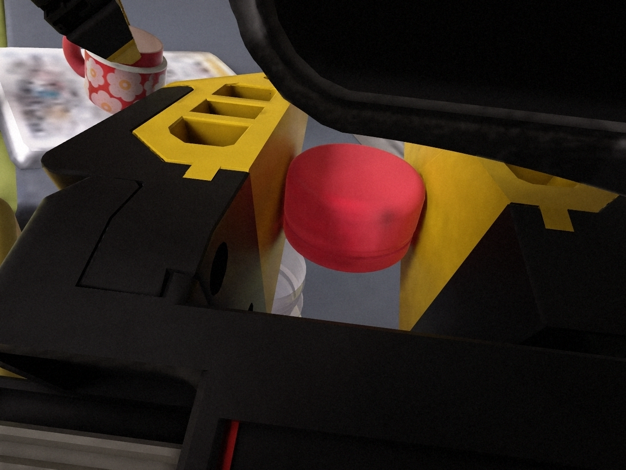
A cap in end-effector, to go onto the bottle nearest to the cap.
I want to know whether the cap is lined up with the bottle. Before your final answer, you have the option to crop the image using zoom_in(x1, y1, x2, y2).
zoom_in(150, 130, 490, 470)
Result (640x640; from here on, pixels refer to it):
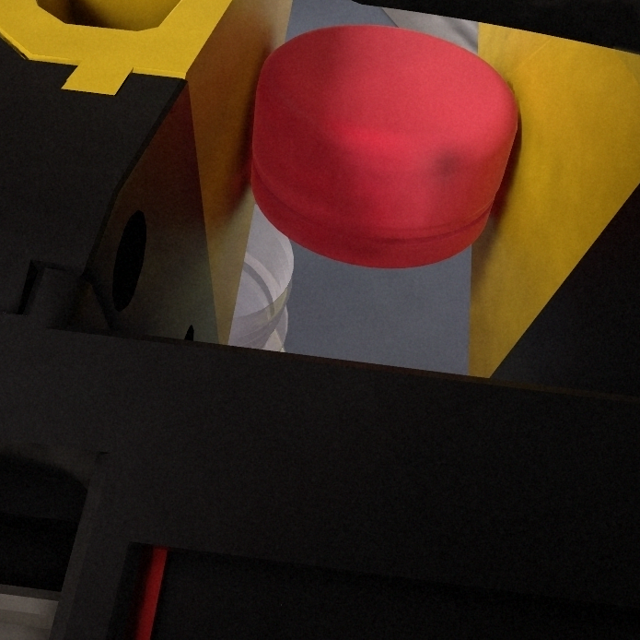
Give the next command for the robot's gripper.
Swing the cap's upper end 11° to the right and 5° toward the viewer, pivoting on its lower end. Shift the cap 18.3 mm to the left and 4.9 mm away from the viewer. Then push it straight on.
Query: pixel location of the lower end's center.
x=369, y=188
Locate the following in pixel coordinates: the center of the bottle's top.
x=210, y=261
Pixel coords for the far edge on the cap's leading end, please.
x=384, y=127
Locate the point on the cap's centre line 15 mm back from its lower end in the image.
x=388, y=87
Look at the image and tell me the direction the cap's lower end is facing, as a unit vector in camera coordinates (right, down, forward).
[-0.09, 0.79, 0.61]
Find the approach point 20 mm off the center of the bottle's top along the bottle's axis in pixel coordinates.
x=233, y=176
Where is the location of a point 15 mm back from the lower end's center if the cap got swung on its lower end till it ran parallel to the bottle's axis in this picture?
x=409, y=99
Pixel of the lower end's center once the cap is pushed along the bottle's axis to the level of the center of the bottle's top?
x=308, y=321
